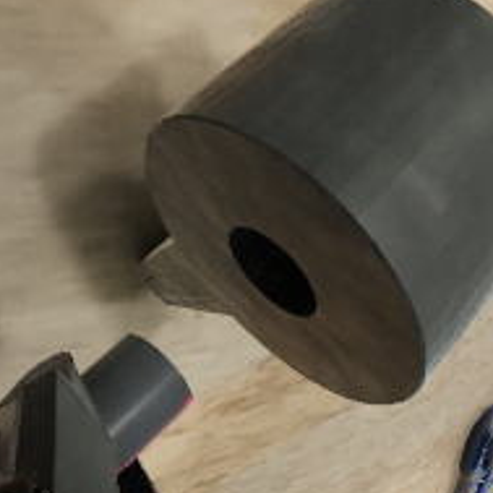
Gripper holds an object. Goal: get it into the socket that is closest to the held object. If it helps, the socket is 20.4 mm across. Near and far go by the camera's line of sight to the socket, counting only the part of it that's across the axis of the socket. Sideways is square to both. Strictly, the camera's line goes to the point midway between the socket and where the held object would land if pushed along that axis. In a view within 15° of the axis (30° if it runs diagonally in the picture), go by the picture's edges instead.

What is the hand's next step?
Tilt the object's back end 6.0° further from the camera, pivoting on its leading end. Shift the object 3 mm further from the camera. Then push it straight in.

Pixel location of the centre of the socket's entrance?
[271, 272]

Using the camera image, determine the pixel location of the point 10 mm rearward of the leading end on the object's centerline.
[112, 412]

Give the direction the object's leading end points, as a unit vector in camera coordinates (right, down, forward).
[0.73, -0.59, 0.36]

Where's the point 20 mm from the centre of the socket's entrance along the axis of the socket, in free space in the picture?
[190, 350]

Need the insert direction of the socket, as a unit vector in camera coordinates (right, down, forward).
[0.75, -0.62, 0.26]

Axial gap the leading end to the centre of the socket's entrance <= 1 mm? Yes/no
no

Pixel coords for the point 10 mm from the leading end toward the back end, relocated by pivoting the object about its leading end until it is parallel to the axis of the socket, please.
[111, 412]
